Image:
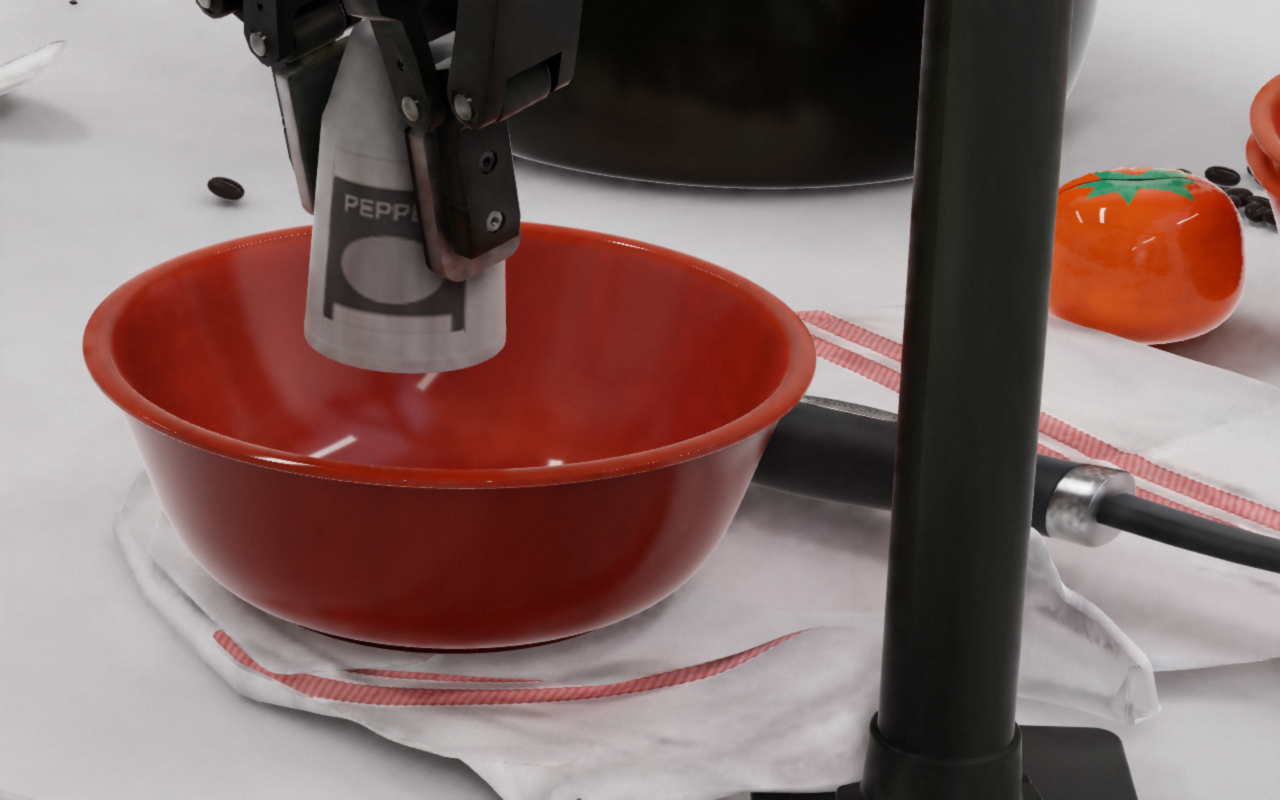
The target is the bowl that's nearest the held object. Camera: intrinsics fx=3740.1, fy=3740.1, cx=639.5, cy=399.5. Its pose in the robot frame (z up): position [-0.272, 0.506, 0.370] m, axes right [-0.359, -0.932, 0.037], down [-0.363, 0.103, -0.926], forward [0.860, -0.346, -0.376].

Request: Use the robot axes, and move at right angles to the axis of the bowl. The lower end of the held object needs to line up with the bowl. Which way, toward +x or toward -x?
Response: +x

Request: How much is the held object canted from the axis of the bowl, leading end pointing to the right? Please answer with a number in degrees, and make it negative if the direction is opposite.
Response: -1

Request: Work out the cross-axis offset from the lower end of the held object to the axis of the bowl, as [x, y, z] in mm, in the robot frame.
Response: [7.6, -13.4, 0.0]

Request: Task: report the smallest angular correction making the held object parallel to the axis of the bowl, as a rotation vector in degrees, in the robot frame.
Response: [-1, 0, 0]

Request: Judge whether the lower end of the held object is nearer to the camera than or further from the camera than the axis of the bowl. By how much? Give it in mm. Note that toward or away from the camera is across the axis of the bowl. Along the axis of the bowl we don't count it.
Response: 11.4 mm nearer

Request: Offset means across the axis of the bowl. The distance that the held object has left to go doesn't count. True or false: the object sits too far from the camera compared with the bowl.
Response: False

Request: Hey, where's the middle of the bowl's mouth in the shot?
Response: (451, 335)

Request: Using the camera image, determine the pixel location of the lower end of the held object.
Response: (405, 336)

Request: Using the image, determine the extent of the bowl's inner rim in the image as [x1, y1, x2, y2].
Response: [108, 222, 791, 468]

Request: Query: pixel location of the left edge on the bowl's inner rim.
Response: (108, 329)

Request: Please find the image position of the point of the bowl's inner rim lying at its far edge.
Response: (451, 221)

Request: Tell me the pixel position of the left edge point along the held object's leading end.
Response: (304, 333)

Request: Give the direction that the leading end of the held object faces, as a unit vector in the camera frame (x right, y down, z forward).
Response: [-0.06, 0.92, 0.38]

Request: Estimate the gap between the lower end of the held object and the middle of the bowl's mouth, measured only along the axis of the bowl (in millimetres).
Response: 3.9

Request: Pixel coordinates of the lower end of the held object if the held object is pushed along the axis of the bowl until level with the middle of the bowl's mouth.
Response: (404, 353)

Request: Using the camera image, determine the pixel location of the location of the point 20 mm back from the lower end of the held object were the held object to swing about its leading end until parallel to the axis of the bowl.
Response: (406, 251)
